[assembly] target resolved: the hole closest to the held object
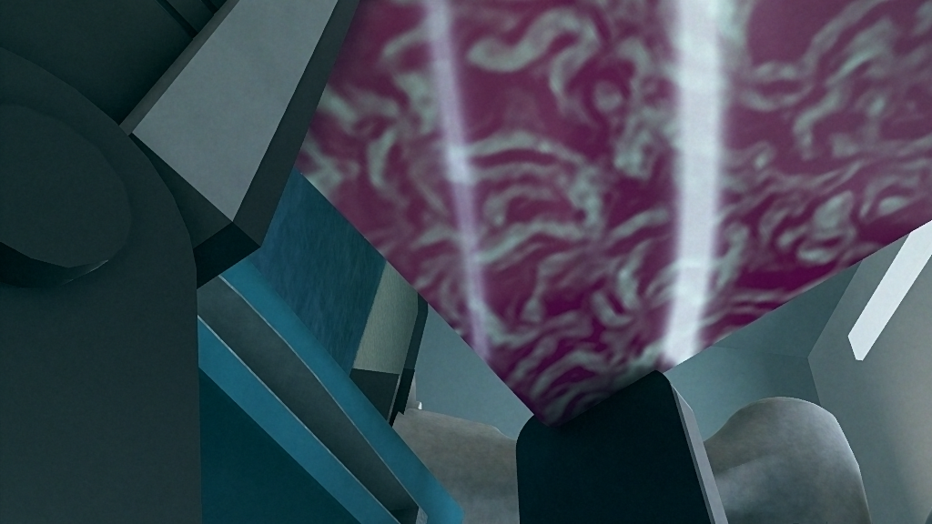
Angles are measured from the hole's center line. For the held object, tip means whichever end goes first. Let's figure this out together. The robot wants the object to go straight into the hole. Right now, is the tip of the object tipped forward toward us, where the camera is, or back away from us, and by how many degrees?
Forward toward us, 7 degrees.

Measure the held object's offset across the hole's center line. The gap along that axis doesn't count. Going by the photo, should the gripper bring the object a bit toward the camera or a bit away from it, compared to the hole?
A bit toward the camera, 7.3 mm.

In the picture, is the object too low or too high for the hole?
It's too high in the picture.

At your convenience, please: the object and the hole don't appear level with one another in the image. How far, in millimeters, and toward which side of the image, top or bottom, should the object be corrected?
Toward the bottom, 4.5 mm

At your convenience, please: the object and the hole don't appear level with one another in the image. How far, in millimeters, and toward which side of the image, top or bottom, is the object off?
Toward the top, 4.5 mm

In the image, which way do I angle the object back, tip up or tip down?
Tip up
